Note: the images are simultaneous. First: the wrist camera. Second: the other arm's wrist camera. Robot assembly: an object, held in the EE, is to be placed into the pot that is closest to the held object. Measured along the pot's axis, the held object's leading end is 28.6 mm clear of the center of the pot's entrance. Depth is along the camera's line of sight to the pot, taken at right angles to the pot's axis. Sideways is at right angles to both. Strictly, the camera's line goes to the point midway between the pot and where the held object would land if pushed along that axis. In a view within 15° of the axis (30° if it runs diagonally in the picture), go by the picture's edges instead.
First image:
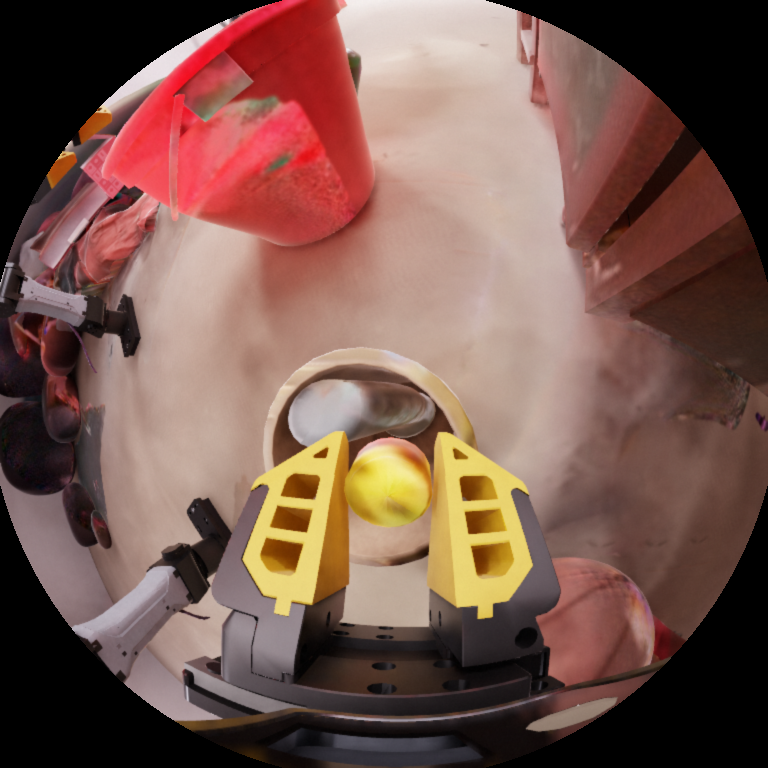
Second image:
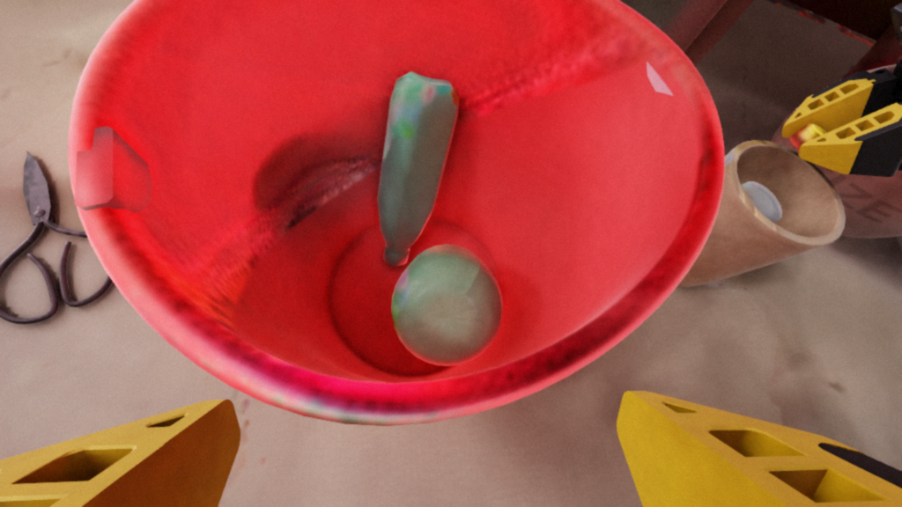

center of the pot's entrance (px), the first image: (354, 470)
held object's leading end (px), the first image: (391, 473)
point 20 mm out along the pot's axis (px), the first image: (338, 482)
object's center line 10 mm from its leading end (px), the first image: (389, 486)
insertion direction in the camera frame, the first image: [0.28, 0.00, 0.96]
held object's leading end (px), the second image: (802, 147)
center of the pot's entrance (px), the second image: (787, 188)
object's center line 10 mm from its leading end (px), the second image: (814, 139)
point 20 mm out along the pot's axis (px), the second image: (808, 176)
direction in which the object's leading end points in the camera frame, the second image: [-0.33, 0.50, 0.80]
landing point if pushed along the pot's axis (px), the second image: (773, 165)
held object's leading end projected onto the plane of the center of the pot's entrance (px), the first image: (405, 455)

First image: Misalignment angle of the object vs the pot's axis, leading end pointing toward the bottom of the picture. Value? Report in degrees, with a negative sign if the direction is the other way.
-8

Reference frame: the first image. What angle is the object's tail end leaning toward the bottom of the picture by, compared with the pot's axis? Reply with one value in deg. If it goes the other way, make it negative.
8

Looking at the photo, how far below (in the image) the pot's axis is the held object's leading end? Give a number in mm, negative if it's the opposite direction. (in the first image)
-10.1

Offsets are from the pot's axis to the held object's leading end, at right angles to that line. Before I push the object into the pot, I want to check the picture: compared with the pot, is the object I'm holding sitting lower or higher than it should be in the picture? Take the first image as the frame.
higher

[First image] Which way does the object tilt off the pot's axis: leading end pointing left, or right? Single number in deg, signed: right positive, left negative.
-10

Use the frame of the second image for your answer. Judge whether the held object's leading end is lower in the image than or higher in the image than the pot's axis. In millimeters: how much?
27.0 mm higher
